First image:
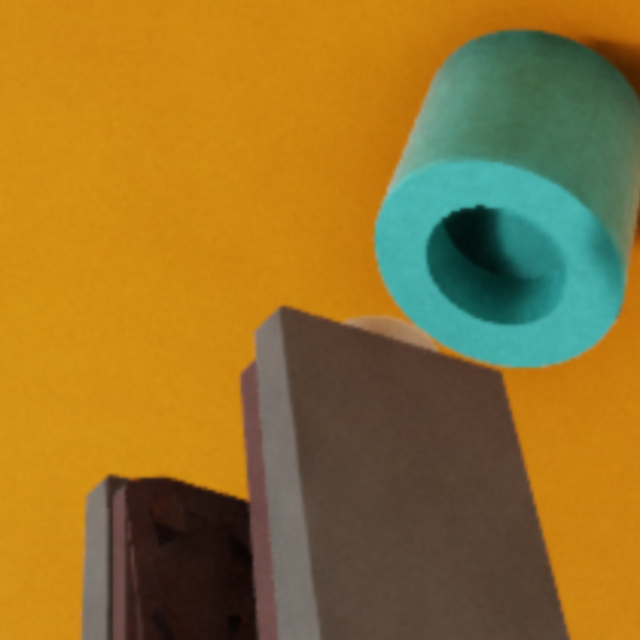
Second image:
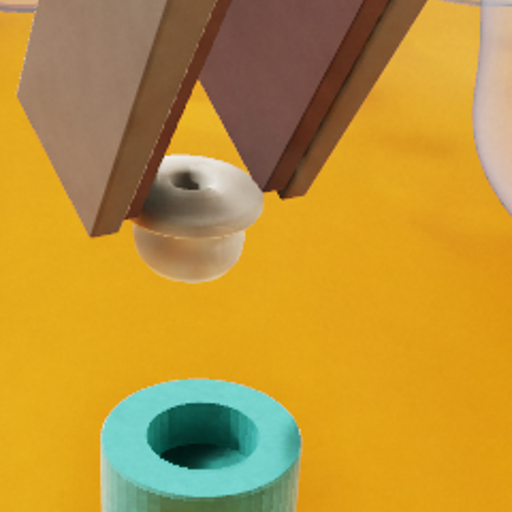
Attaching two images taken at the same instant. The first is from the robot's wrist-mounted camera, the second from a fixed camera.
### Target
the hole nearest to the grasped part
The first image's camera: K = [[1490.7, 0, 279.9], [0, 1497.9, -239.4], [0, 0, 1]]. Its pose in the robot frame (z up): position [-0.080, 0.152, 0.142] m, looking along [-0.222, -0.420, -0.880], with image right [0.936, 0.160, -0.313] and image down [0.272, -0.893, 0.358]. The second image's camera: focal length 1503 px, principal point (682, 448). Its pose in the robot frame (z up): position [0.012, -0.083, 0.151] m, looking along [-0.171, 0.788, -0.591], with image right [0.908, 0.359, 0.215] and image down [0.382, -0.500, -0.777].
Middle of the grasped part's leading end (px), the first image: (389, 363)
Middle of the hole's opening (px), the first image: (495, 266)
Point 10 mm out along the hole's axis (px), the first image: (475, 337)
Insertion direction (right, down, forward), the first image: [0.31, -0.36, 0.88]
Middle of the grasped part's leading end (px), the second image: (188, 261)
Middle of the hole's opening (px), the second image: (203, 435)
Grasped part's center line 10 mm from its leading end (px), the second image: (190, 190)
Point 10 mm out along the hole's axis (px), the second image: (205, 373)
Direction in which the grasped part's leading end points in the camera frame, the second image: [-0.21, 0.79, 0.58]
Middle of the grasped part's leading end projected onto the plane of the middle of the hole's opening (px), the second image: (185, 398)
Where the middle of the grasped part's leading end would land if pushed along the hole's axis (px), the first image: (444, 206)

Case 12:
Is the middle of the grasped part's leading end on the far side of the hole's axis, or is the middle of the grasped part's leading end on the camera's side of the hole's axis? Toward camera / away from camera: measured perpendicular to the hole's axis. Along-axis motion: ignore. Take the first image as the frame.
Camera's side

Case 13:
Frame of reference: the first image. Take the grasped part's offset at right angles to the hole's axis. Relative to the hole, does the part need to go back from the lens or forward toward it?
Back from the lens, 5 mm.

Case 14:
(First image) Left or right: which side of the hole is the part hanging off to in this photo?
left

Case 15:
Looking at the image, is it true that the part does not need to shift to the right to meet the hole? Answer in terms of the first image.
No
